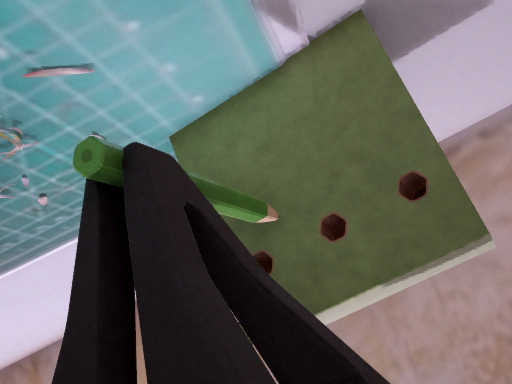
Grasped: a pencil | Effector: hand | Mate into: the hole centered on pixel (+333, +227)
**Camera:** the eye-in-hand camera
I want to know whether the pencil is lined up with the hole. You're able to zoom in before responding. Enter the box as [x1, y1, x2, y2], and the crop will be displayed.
[210, 130, 370, 290]
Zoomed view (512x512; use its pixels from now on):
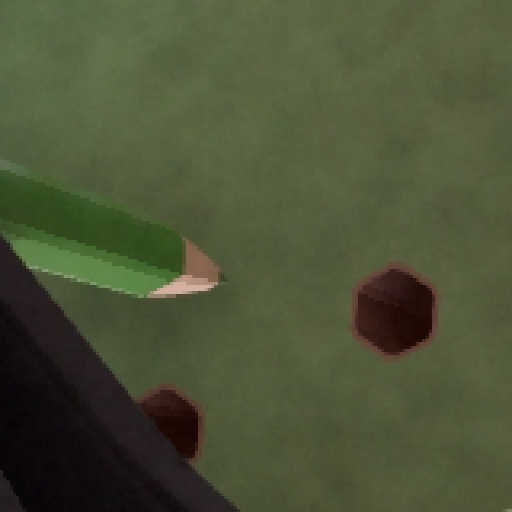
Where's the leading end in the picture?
(225, 281)
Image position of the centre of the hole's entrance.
(394, 311)
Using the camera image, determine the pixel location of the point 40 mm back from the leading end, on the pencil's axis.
(50, 225)
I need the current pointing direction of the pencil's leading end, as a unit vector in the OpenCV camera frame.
[0.42, 0.16, 0.89]
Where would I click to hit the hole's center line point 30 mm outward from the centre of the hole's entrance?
(295, 276)
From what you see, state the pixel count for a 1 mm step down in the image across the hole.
9.5
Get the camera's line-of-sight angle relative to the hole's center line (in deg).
18°
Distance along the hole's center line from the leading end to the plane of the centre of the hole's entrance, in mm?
6.9 mm
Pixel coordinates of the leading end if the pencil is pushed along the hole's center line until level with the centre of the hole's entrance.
(249, 289)
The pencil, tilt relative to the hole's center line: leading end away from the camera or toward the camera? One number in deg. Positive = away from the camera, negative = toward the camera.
1
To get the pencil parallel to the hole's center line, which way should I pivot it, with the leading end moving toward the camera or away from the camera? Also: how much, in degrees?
Toward, 1°
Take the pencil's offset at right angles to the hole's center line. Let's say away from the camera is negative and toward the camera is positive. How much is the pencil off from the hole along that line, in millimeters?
-16.6 mm
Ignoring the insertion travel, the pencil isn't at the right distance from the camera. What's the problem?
It's too far from the camera.
